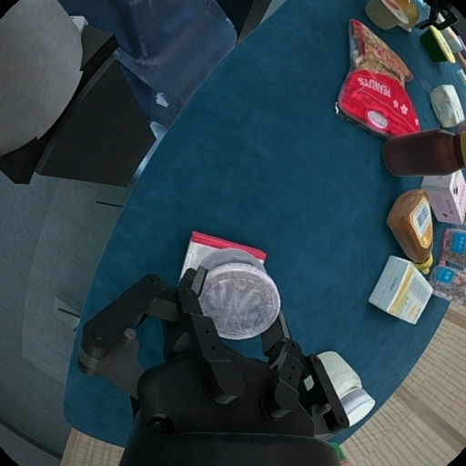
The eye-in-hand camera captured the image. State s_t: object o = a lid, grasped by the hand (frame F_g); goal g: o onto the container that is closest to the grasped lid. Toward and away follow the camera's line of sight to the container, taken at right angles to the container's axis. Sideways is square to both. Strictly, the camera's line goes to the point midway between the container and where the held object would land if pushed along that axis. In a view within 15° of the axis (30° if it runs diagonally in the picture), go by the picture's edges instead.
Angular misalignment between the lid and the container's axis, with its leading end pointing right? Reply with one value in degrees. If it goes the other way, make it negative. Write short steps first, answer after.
Leading end at x=236, y=301
10 mm back along its center line: x=236, y=308
If it were straight, that would be at x=239, y=307
The difference has a component of 3.4 px left
At about 1.41 px/mm, that's 3.4 / 1.41 = 2.4 mm
Its rear end leans asin(2.4 / 10) = 14° that way, so its leading end points right
Answer: 14
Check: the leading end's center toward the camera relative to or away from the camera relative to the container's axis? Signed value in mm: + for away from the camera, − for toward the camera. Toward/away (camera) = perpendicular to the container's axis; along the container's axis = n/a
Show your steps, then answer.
Leading end at x=236, y=301, container at x=233, y=291
Gap along the axis ≈ 9.3 mm
Pushed straight on, it lands at x=234, y=295
Its miss has a component of 4.1 px away from the camera
Scale that way ≈ 1.12 px/mm
Offset = 4.1 / 1.12 = 3.7 mm
Answer: 3.7
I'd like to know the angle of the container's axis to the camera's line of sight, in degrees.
27°
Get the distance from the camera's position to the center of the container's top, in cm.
17.2 cm
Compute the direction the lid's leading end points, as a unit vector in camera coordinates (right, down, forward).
[0.02, -0.26, 0.97]
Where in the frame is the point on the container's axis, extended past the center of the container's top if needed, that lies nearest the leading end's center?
x=236, y=296
